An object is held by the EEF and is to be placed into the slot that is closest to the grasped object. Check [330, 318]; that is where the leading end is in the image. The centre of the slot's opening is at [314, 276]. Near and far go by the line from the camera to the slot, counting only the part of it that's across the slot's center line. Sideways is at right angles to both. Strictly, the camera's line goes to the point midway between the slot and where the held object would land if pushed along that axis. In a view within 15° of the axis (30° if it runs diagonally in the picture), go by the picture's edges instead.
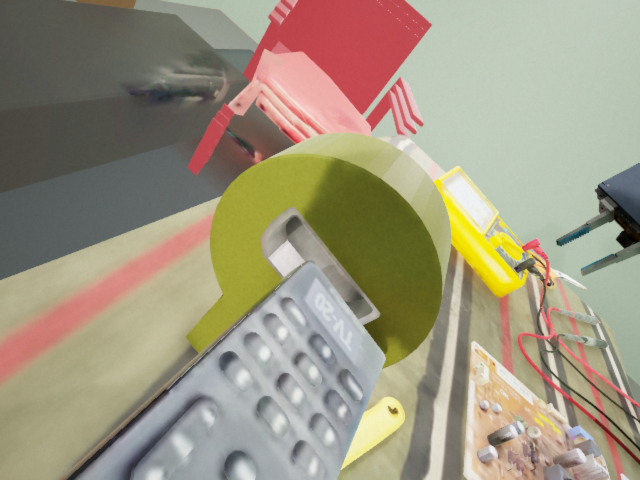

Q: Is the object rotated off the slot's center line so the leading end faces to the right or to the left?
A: Right
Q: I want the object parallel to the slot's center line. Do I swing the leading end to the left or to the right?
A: Left
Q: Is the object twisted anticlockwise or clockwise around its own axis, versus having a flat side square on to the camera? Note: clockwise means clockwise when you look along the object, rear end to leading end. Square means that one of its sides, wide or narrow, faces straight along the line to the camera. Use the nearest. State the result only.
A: Clockwise
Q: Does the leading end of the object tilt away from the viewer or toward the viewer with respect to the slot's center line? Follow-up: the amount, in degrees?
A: Away, 1°
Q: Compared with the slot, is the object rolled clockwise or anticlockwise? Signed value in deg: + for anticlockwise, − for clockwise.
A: 0
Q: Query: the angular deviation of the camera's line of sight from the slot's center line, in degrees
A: 37°
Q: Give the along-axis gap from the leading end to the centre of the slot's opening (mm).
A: 18 mm
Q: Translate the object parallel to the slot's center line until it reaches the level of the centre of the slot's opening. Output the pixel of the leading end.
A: [345, 292]
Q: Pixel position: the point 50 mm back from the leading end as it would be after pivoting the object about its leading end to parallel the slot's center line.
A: [260, 437]
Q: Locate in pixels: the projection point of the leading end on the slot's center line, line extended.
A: [295, 300]
